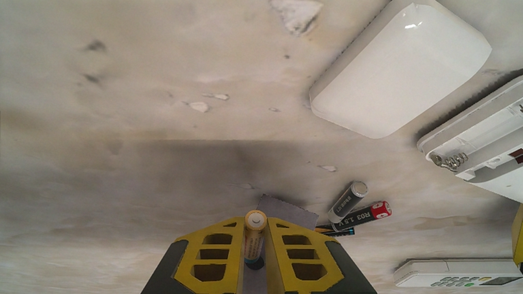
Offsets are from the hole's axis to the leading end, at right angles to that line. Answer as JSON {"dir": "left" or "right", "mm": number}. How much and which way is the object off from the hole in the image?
{"dir": "left", "mm": 3.1}
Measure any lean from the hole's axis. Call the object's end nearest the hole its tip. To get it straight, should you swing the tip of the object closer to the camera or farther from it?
farther
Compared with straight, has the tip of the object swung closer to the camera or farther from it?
closer
